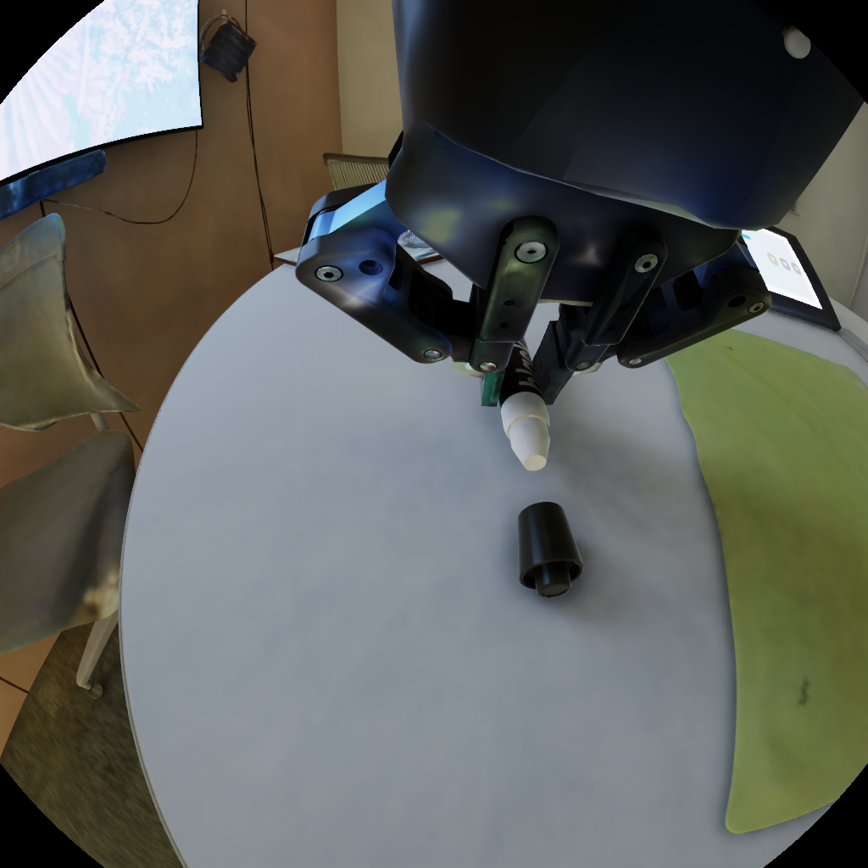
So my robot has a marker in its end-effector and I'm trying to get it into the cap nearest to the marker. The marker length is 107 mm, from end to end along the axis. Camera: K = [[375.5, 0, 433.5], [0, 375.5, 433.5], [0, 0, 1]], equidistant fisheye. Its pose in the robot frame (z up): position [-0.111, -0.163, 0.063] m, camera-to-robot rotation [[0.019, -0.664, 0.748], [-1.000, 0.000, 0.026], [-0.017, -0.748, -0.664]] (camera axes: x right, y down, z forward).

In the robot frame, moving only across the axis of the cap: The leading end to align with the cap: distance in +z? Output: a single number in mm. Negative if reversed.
-9.3
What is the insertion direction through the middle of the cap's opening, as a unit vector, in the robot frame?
[-1.00, 0.00, 0.01]
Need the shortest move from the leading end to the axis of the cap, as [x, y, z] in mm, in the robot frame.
[-0.1, -1.0, -9.3]
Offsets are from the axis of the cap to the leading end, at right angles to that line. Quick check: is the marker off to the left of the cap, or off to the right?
It's off to the right.
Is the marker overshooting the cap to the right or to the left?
right
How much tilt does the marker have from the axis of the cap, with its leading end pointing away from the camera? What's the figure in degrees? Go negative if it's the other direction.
2
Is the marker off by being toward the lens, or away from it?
Toward the lens, 9.1 mm.
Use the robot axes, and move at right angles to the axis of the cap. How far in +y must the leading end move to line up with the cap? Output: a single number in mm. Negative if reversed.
-1.0
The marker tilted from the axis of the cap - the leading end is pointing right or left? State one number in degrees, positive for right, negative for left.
-1
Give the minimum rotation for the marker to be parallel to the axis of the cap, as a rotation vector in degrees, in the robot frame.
[0, 2, 1]
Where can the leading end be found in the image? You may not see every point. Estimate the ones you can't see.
[535, 463]
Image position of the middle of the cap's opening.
[540, 516]
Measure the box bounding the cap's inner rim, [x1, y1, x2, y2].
[519, 502, 561, 528]
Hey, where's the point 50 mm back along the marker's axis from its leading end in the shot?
[515, 378]
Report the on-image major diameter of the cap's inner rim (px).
43 px
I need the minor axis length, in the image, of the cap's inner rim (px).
25 px
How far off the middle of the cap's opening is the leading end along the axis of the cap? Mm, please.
15.9 mm
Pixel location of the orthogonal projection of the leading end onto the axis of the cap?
[533, 481]
